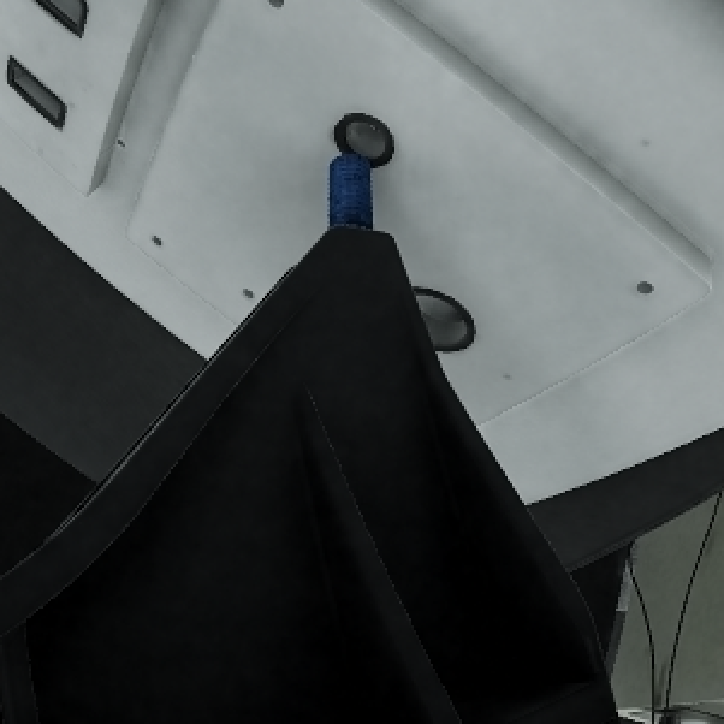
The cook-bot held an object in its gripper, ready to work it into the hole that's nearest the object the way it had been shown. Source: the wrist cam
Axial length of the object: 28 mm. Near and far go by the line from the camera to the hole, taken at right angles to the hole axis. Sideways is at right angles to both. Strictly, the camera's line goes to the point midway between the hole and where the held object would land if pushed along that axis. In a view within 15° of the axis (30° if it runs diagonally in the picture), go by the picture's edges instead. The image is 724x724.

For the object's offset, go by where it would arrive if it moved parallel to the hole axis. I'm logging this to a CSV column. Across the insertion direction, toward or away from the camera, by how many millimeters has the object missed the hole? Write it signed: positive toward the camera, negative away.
-4.4
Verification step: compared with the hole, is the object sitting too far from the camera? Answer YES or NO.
YES
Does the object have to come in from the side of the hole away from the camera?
Yes
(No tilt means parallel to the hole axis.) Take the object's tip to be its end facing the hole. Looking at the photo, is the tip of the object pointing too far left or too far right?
It's pointing too far left.
